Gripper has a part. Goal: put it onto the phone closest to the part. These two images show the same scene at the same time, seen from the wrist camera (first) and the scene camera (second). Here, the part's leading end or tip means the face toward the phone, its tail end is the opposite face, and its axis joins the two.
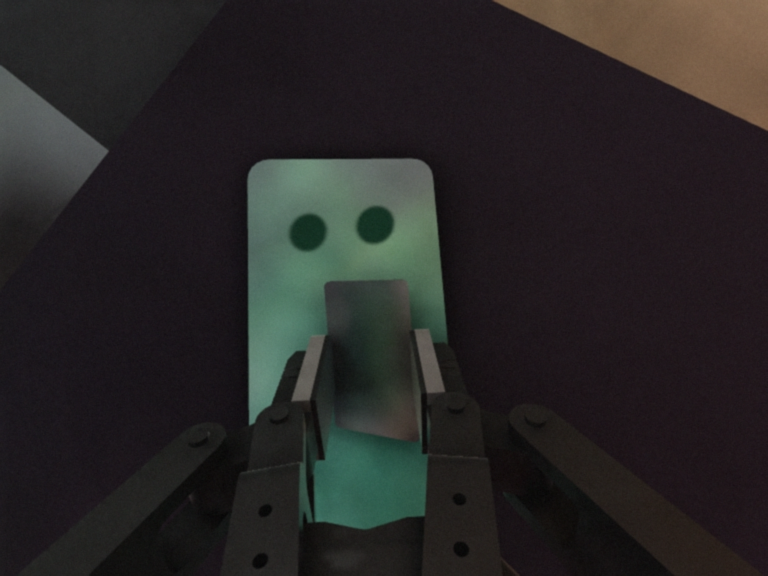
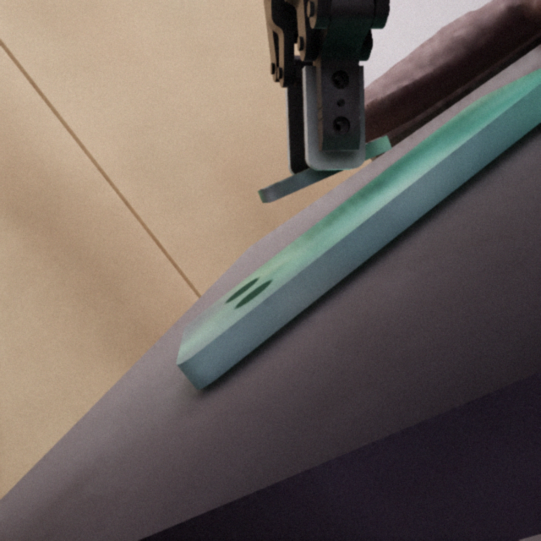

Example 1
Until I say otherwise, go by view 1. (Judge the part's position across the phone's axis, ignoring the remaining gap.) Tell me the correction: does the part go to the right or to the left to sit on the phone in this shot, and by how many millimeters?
To the left, 9.6 millimeters
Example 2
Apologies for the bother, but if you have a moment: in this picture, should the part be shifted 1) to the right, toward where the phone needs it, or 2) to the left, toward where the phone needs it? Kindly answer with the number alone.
2
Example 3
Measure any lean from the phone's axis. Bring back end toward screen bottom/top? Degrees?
Toward screen top, 13.5°
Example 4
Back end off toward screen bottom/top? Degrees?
Toward screen bottom, 13.5°
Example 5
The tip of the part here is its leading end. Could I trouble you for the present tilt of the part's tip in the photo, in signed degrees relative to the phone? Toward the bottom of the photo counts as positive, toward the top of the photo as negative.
-13.5°
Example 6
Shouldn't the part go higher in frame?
Yes
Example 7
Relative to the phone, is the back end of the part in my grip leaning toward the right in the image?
No
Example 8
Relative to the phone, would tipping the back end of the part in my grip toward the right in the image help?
Yes
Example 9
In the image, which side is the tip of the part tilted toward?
Right
